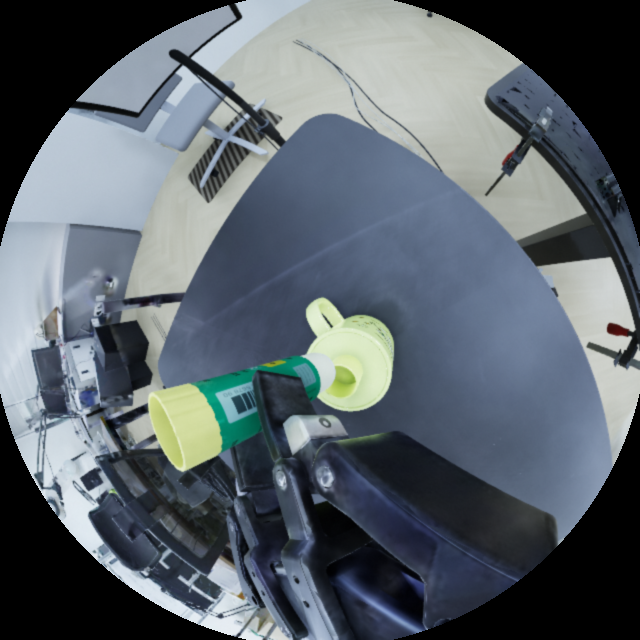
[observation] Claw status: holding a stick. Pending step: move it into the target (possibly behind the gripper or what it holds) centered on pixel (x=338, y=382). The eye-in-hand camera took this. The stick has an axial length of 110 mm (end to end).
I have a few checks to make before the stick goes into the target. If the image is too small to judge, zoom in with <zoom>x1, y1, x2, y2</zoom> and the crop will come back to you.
<zoom>210, 280, 390, 460</zoom>
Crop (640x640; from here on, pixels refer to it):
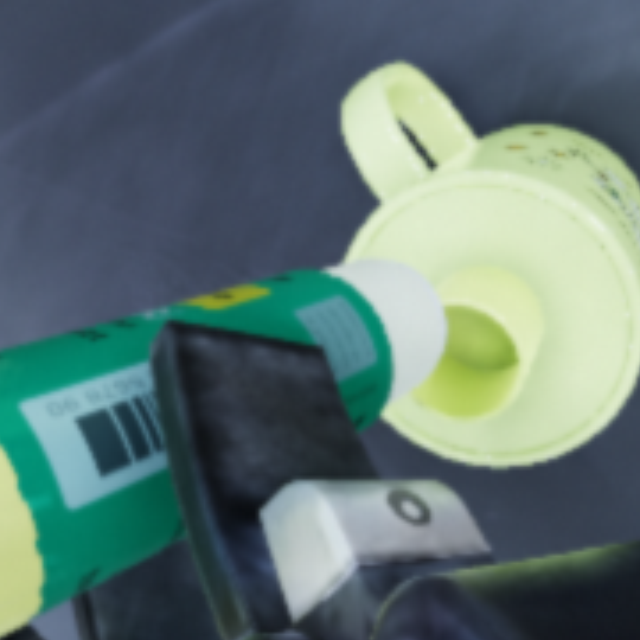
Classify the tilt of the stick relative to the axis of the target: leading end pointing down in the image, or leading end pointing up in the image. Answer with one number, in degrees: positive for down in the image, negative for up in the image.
+4
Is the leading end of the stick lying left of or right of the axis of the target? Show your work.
Leading end at [390, 321], target at [458, 362]
Gap along the axis ≈ 23.7 mm
Pushed straight in, it lands at [425, 286]
Its miss has a component of 34.7 px left
Scale that way ≈ 4.35 px/mm
Offset = 34.7 / 4.35 = 8.0 mm
So: left
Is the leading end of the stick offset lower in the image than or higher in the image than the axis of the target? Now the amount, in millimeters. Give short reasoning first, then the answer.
Leading end at [390, 321], target at [458, 362]
Gap along the axis ≈ 23.7 mm
Pushed straight in, it lands at [425, 286]
Its miss has a component of 72.7 px up in the image
Scale that way ≈ 4.17 px/mm
Offset = 72.7 / 4.17 = 17.4 mm
So: higher, 17.4 mm
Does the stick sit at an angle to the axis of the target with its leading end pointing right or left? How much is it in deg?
right, 11°
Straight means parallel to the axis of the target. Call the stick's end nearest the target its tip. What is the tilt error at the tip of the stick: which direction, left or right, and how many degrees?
Right, 11°
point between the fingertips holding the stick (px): [173, 433]
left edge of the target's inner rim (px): [399, 355]
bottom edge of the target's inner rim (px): [456, 417]
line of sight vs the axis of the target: 27°
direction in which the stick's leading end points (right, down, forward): [0.50, -0.04, 0.87]
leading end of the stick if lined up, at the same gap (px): [428, 407]
